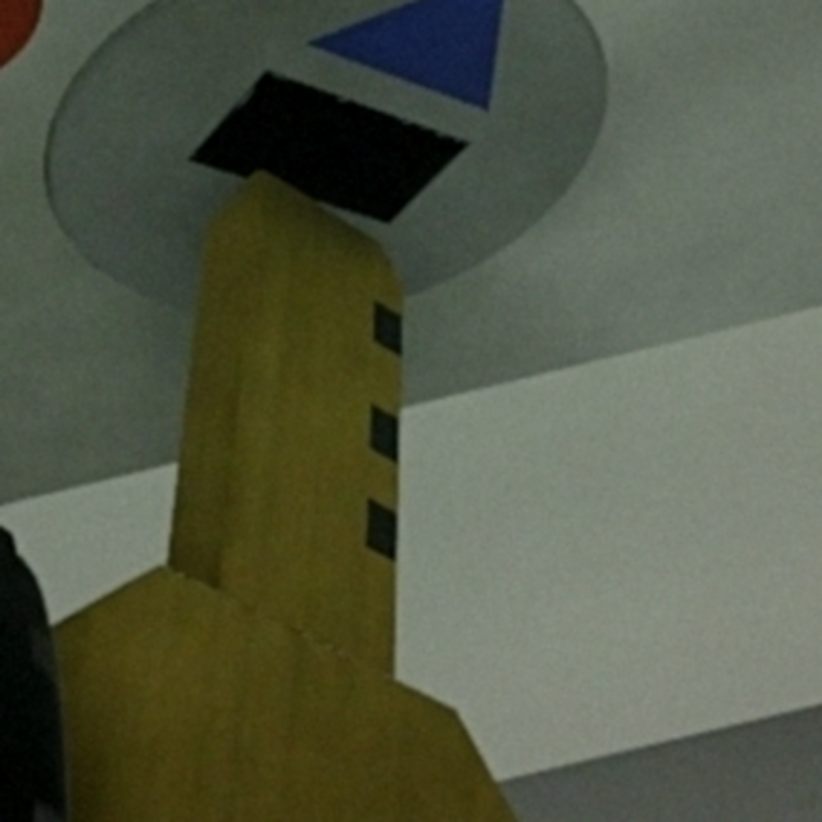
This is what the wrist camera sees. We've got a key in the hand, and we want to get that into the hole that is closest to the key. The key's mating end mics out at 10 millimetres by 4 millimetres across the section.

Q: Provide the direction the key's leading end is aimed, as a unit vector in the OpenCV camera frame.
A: [0.08, -0.71, 0.70]
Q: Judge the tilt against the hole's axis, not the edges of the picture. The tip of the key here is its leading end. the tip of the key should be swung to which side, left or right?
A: left
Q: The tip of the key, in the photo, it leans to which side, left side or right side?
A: right
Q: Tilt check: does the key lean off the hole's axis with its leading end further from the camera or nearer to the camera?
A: further
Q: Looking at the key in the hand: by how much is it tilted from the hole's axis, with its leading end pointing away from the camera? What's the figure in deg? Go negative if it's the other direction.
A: 4
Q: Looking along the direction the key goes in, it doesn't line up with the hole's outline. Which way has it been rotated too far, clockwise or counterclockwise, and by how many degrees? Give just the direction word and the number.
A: clockwise 6
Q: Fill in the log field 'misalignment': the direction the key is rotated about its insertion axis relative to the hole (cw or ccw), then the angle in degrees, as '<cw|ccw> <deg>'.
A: cw 6
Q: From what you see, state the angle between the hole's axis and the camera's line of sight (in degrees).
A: 50
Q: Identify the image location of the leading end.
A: [309, 212]
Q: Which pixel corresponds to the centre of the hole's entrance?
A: [330, 151]
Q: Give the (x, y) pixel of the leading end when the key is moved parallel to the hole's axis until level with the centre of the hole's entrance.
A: [294, 148]
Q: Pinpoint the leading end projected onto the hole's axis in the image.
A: [346, 215]
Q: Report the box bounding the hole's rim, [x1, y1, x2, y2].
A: [204, 81, 454, 214]
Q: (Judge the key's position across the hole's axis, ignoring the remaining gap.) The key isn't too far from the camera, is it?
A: No, it isn't.
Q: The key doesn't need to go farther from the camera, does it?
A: Yes, it does.
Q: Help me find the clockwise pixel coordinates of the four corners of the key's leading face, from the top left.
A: [221, 184], [260, 155], [394, 240], [354, 266]
